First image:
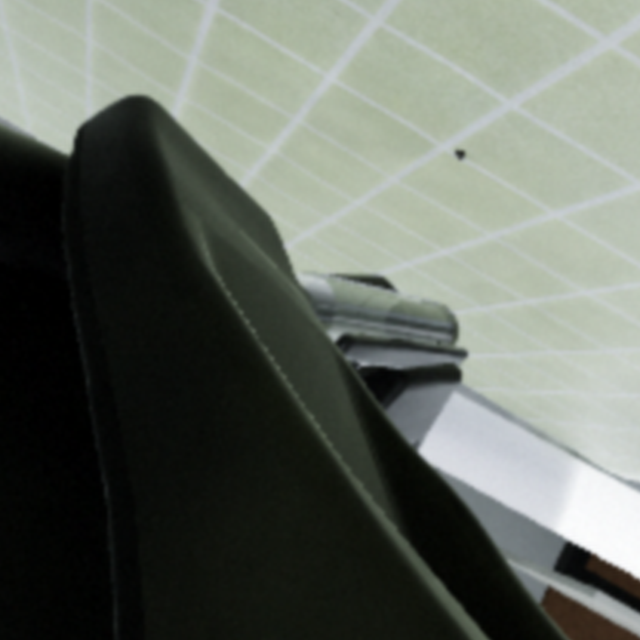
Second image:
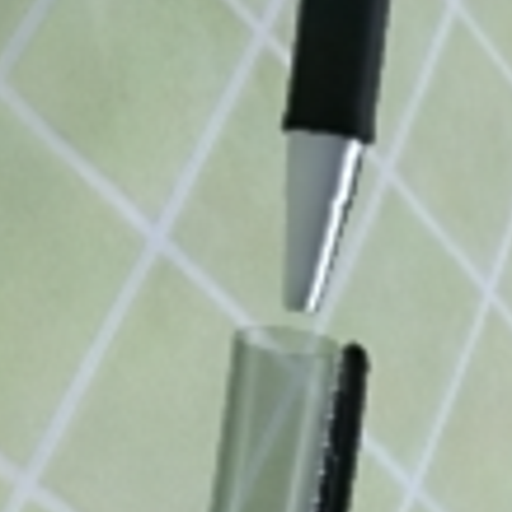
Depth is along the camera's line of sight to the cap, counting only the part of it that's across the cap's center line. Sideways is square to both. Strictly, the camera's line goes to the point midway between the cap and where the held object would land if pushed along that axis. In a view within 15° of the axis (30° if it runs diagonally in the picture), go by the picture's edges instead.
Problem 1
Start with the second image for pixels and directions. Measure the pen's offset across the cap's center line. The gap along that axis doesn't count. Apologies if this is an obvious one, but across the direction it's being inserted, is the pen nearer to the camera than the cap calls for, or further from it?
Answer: further
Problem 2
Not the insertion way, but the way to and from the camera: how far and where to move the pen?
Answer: 1.5 mm closer to the camera
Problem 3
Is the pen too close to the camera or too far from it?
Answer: Too far
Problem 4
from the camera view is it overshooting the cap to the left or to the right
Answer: to the right
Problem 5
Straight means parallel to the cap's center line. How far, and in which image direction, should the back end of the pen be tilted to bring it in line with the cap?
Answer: 2° to the left
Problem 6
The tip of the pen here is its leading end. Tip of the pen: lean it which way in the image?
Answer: Right
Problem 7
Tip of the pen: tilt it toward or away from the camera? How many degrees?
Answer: Away, 11°
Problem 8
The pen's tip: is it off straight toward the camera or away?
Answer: Toward, by 11°.
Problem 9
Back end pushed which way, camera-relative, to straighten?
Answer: Toward the camera.
